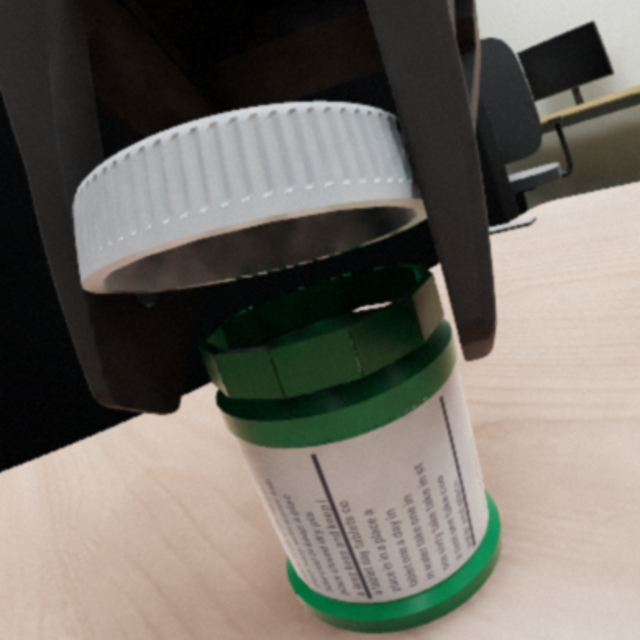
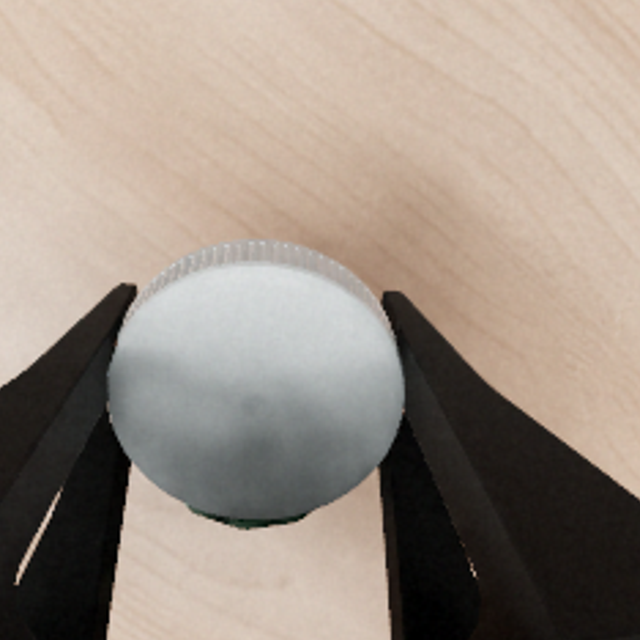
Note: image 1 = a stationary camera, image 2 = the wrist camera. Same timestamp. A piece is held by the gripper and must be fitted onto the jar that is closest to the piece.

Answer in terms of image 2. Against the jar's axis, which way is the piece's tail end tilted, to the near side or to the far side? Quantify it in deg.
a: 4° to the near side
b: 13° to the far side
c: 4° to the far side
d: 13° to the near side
b

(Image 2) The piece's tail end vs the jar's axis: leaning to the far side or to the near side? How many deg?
Far side, 13°

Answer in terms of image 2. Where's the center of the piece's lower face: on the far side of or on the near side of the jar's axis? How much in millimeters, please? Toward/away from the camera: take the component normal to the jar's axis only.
Near side, 13 mm

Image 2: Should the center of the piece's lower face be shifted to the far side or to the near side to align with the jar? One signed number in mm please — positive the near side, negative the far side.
-13

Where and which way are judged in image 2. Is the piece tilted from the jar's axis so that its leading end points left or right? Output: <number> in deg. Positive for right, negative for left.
+1
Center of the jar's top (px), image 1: (314, 303)
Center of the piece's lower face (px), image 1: (261, 256)
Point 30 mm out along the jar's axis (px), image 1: (250, 106)
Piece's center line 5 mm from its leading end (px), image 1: (252, 215)
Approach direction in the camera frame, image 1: [0.31, 0.95, 0.03]
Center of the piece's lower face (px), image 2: (256, 373)
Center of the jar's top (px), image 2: (253, 436)
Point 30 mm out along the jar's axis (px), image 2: (252, 522)
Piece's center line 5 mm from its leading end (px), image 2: (255, 391)
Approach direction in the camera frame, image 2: [0.01, -0.08, 1.00]
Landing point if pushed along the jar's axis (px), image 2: (256, 356)
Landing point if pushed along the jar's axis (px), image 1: (287, 334)

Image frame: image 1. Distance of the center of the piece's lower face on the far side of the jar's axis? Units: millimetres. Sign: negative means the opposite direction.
-13

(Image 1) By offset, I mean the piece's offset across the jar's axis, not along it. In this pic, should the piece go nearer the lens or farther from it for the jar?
Farther

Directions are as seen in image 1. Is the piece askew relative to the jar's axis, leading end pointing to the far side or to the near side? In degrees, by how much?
Near side, 12°

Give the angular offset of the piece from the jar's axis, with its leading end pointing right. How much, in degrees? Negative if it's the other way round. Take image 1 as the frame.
-5
